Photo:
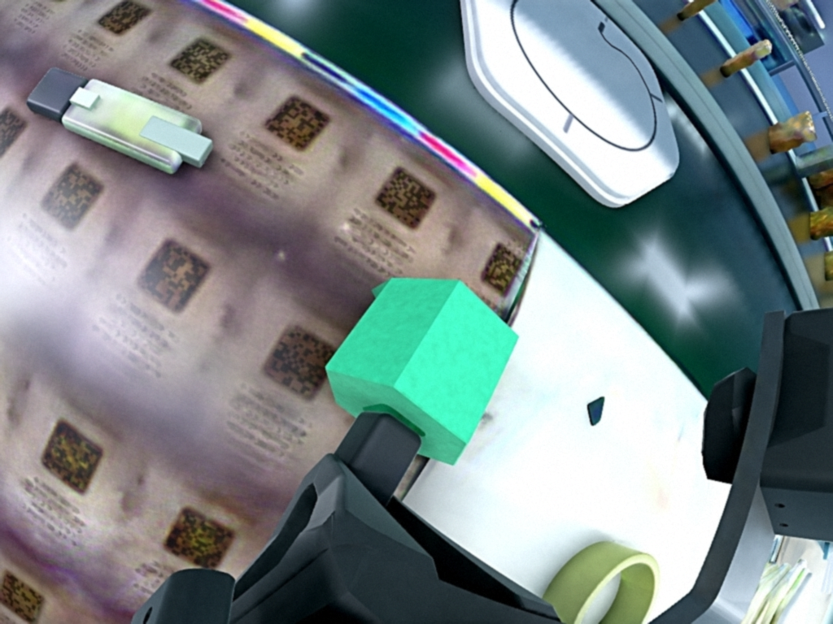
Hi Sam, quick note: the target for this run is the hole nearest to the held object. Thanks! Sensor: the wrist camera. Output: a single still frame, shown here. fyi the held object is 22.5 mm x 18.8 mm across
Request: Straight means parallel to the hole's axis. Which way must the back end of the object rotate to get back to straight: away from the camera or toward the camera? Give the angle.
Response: Toward the camera, 5°
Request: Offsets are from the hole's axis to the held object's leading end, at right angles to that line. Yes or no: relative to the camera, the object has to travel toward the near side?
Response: No
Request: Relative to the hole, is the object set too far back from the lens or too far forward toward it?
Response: Too far forward toward the lens, 4.2 mm.
